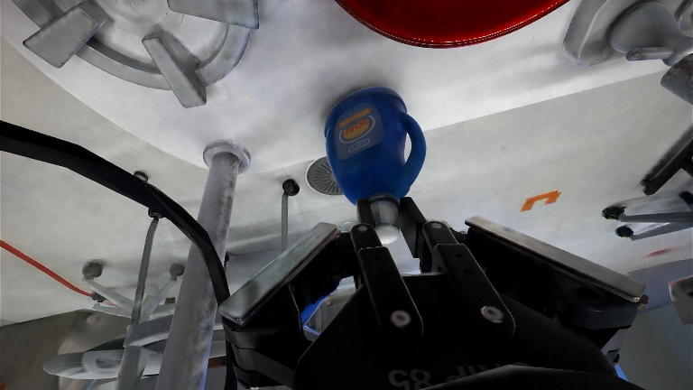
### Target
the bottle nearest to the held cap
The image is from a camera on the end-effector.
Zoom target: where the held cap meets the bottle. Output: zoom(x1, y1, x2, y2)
zoom(340, 160, 440, 260)
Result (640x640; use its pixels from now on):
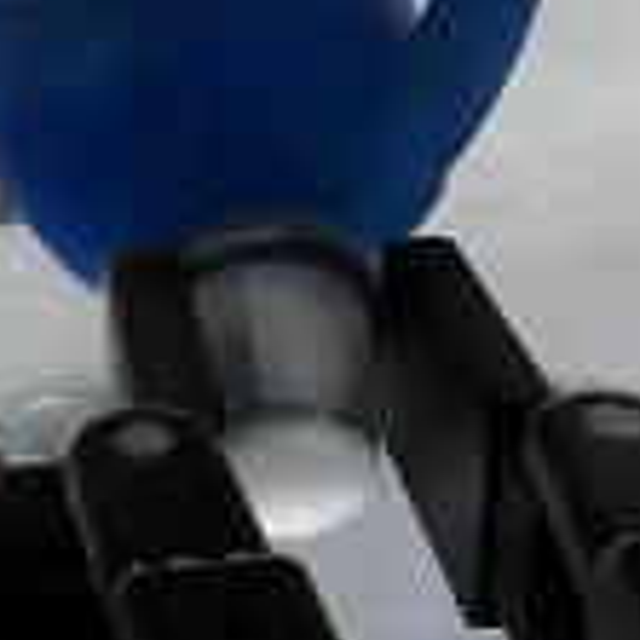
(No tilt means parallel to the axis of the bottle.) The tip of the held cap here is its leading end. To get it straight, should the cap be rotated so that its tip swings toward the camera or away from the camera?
Toward the camera
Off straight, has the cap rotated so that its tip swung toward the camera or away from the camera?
Away from the camera
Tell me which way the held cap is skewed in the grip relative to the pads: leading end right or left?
right
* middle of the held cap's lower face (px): [260, 302]
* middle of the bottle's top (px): [252, 267]
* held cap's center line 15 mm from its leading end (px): [274, 408]
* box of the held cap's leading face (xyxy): [137, 209, 386, 386]
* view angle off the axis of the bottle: 56°
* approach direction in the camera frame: [-0.11, -0.79, 0.60]
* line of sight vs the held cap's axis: 45°
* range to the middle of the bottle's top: 18.4 cm
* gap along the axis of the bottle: 4.9 mm
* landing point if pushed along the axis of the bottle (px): [252, 264]
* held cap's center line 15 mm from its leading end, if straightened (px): [288, 425]
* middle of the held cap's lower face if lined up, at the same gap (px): [261, 304]
